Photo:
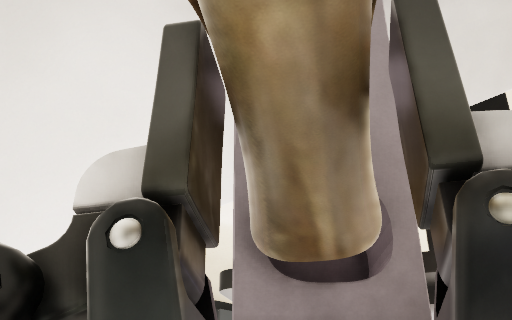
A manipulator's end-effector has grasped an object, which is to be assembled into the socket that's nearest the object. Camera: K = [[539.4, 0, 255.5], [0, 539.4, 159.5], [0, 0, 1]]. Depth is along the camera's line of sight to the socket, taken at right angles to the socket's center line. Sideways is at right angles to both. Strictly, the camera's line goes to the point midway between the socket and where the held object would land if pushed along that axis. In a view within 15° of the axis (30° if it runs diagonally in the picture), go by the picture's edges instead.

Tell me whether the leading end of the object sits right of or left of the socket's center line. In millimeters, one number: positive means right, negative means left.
-4.3
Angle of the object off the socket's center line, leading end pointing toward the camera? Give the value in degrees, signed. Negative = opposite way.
6
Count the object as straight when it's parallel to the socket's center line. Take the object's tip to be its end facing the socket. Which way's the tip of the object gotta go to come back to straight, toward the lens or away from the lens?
Away
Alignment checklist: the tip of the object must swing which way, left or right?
left
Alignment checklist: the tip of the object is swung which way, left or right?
right
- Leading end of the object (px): (315, 218)
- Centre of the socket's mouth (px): (327, 230)
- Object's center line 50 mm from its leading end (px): (296, 82)
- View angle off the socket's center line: 21°
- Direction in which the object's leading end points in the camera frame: [0.15, 0.59, 0.79]
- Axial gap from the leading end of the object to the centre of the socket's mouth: 8.9 mm
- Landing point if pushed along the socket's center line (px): (311, 229)
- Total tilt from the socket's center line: 14°
